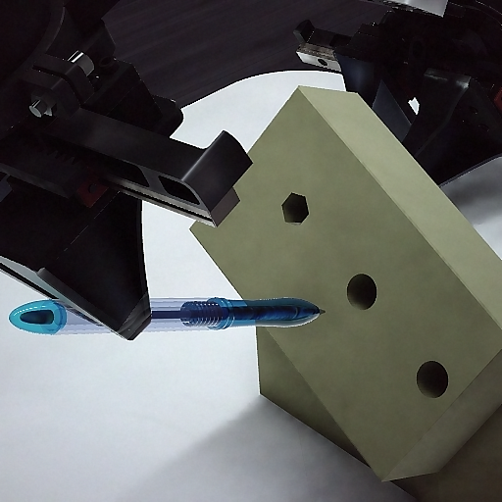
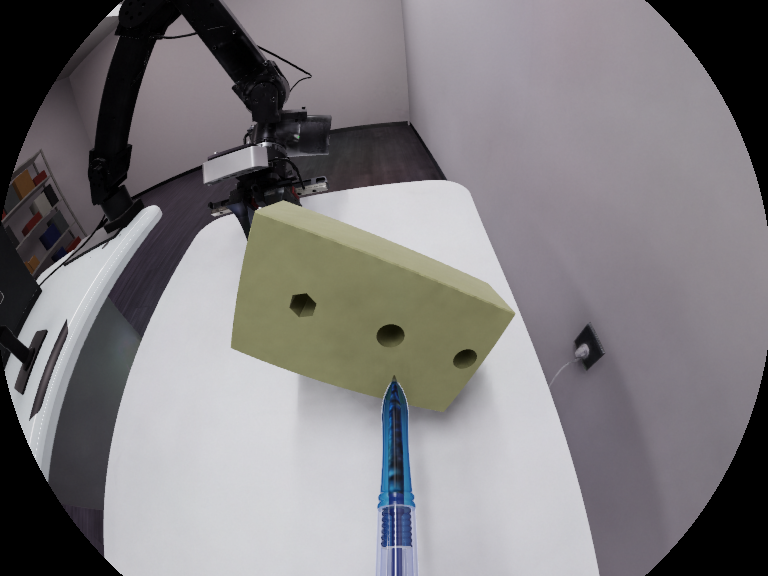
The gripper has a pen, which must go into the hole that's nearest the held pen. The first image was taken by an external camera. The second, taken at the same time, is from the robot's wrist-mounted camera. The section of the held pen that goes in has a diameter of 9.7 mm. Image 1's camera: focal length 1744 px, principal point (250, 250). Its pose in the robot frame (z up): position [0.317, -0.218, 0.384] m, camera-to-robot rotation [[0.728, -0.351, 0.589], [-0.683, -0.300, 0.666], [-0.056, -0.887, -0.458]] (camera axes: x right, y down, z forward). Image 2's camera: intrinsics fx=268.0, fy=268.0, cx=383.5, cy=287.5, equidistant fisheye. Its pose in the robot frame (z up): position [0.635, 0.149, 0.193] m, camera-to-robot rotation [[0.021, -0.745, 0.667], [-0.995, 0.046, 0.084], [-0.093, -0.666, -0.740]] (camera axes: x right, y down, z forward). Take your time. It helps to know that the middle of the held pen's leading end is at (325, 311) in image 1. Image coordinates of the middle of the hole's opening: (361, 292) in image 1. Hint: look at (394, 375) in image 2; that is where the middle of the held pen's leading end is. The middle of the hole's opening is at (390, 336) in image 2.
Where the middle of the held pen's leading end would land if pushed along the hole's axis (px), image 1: (356, 310)
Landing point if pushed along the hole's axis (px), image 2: (391, 348)
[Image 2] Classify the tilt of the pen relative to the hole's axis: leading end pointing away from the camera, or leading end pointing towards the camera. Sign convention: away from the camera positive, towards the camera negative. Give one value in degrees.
0
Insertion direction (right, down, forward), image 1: [0.62, 0.00, 0.78]
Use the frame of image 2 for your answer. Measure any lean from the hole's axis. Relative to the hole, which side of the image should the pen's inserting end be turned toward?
Left
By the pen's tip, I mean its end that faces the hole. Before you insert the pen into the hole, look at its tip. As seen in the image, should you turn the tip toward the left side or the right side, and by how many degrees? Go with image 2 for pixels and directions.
The left side, 3 degrees
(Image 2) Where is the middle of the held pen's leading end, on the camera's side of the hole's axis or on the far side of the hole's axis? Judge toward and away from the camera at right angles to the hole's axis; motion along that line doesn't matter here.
Far side
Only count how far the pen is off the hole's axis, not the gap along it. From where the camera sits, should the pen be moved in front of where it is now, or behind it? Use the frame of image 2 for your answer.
in front
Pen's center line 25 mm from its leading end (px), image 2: (395, 424)
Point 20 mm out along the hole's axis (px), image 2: (393, 364)
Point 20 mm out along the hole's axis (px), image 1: (328, 292)
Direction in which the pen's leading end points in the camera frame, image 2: [0.01, -0.42, 0.91]
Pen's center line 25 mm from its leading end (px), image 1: (277, 312)
